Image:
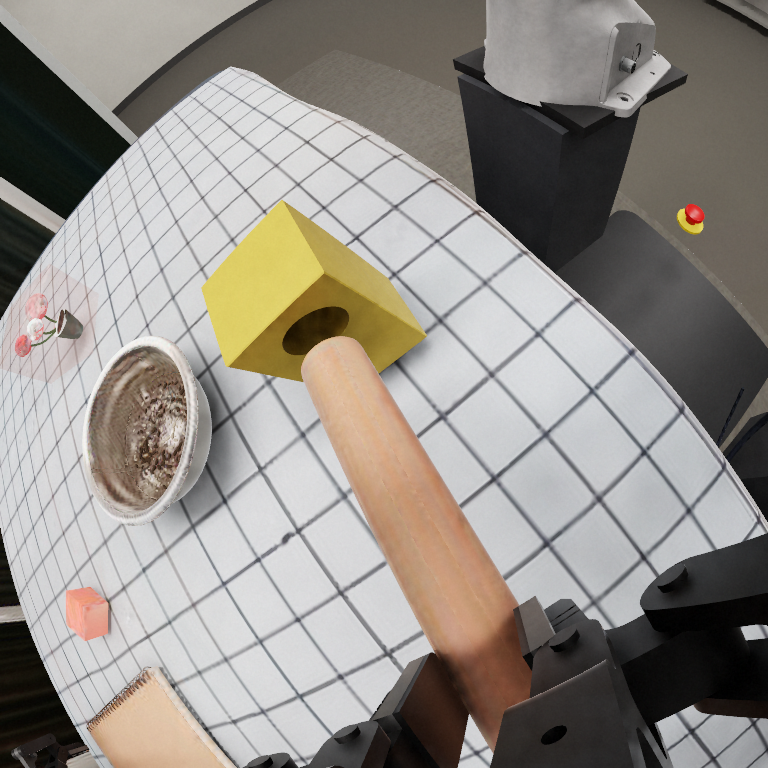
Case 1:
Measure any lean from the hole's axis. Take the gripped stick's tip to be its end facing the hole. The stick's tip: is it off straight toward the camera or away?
Away, by 14.8°.
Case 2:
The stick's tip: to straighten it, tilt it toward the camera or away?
Toward, by 14.8°.
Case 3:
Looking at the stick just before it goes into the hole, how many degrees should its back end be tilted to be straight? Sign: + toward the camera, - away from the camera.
-14.8°
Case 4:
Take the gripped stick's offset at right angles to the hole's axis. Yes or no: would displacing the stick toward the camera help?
No
